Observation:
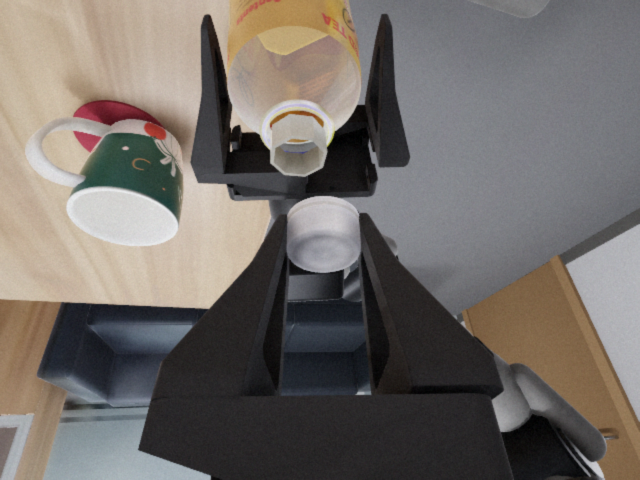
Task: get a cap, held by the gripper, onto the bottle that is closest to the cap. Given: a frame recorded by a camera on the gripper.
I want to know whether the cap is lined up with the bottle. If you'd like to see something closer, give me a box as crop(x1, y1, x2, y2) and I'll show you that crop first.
crop(230, 110, 410, 290)
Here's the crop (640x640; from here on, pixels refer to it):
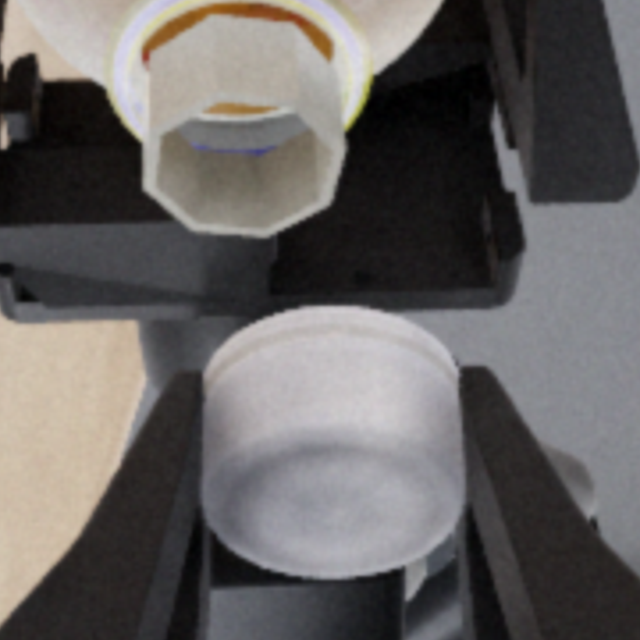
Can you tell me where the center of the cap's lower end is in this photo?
[331, 397]
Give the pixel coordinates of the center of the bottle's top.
[243, 169]
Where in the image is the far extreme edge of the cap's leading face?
[333, 476]
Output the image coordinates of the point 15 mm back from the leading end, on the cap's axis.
[333, 503]
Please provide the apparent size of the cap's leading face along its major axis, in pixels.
262 px
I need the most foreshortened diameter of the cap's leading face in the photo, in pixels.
171 px
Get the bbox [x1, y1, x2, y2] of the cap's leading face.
[200, 305, 462, 476]
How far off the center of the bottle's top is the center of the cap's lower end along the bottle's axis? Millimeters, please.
23.3 mm
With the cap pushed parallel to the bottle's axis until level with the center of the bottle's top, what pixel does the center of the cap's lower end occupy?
[318, 242]
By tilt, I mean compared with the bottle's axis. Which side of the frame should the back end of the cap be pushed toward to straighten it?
Right
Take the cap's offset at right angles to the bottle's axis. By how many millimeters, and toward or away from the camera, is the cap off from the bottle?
13.5 mm away from the camera.
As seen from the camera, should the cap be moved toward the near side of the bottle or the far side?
near
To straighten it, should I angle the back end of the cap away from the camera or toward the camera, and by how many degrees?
Away from the camera, 7 degrees
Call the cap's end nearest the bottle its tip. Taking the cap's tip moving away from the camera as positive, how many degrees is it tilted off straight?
7°
